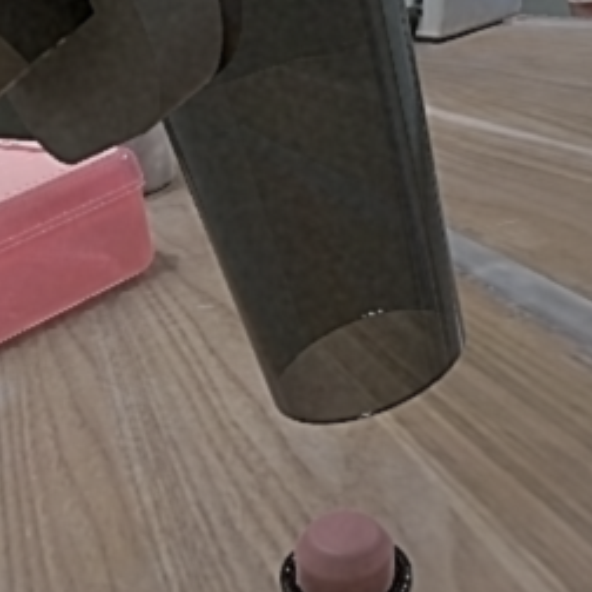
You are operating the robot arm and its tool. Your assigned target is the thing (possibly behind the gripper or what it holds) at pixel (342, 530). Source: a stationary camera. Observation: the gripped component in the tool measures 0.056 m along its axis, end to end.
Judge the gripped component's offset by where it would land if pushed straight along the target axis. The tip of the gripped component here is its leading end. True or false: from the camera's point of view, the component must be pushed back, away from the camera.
False
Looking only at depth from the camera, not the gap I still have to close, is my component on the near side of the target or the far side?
It's on the far side.
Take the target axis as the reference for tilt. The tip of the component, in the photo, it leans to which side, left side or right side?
right
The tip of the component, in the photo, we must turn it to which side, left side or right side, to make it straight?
left
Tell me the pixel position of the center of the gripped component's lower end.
(362, 364)
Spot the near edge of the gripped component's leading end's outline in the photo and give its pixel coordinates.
(366, 418)
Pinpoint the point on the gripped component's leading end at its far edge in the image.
(359, 318)
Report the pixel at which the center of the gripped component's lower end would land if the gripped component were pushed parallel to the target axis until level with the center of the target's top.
(364, 515)
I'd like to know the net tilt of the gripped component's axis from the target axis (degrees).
13
